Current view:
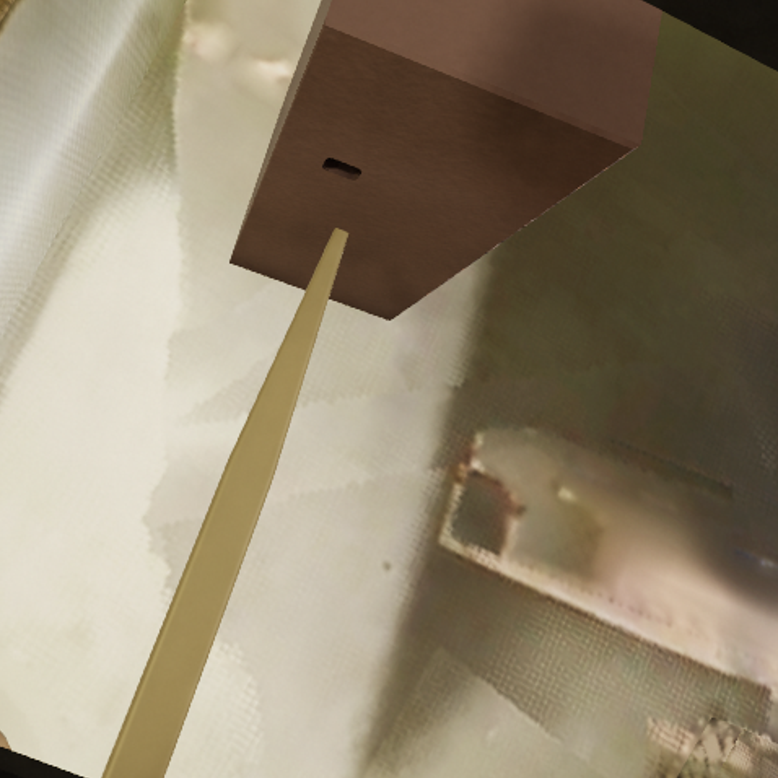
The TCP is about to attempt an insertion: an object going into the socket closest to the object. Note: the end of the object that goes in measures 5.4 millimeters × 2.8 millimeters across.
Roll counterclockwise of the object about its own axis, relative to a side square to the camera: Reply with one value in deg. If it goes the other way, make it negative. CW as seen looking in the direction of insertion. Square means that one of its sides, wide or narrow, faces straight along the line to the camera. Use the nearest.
-8
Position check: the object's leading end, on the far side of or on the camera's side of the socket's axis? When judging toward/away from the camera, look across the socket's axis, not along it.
far side
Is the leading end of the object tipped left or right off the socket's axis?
right
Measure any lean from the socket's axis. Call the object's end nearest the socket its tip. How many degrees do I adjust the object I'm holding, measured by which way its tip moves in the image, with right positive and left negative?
-4°
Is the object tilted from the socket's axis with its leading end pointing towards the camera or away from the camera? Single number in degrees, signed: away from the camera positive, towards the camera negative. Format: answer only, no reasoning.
1
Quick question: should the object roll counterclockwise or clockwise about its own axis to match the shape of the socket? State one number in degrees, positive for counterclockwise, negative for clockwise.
-1
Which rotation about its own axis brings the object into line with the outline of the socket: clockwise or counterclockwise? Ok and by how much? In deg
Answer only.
1° clockwise
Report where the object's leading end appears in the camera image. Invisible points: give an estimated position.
(340, 232)
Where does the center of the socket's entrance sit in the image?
(341, 169)
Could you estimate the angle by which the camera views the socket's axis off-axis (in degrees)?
56
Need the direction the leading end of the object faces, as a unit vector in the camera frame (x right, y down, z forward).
[0.36, -0.90, 0.26]
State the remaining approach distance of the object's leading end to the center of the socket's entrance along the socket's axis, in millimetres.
9 mm
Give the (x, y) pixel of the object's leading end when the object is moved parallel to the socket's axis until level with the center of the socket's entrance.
(354, 185)
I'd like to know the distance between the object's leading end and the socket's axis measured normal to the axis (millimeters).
5
